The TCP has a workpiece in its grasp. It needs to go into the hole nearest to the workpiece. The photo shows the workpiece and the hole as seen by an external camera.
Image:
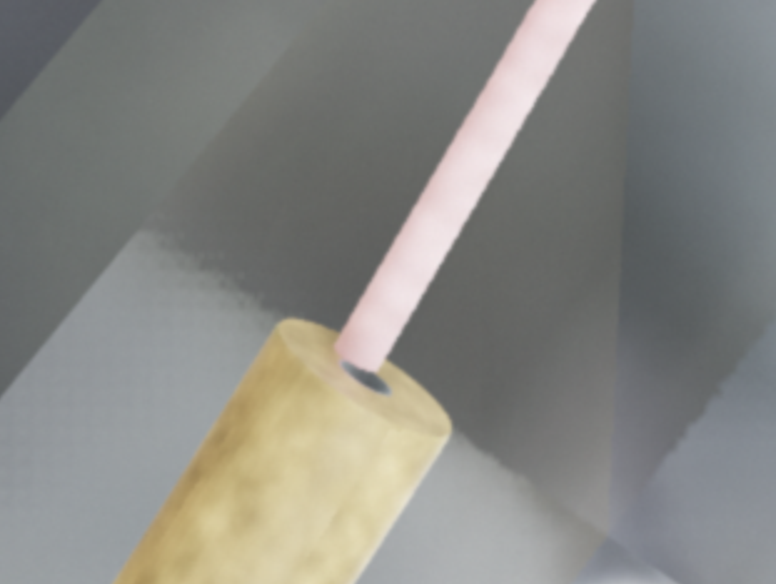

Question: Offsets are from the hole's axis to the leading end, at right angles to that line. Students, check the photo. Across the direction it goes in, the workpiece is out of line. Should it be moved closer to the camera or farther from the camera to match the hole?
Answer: Closer

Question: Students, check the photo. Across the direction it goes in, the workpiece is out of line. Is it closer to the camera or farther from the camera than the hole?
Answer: Farther

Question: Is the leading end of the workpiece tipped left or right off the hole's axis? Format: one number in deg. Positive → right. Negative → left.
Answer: +2
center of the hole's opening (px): [365, 377]
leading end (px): [355, 358]
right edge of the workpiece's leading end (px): [377, 371]
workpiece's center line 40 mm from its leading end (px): [523, 70]
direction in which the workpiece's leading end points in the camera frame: [-0.50, 0.83, 0.23]
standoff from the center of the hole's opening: 1 mm
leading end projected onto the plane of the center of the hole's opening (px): [352, 362]
